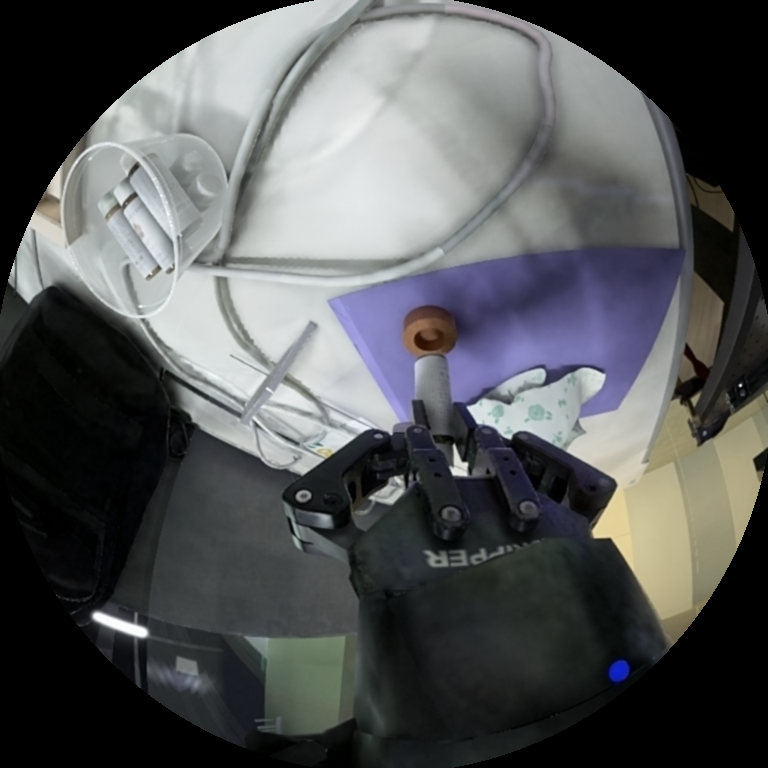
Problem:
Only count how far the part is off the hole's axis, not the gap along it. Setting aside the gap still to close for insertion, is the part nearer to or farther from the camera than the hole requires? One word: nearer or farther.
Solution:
nearer
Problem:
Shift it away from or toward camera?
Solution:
Away
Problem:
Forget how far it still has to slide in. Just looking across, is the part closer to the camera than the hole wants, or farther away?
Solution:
closer
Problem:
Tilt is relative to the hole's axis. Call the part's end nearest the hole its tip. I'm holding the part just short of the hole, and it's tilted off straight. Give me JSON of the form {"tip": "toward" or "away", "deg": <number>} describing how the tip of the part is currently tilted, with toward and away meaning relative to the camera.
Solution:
{"tip": "toward", "deg": 9.0}
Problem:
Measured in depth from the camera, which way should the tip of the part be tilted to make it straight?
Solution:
Away from the camera
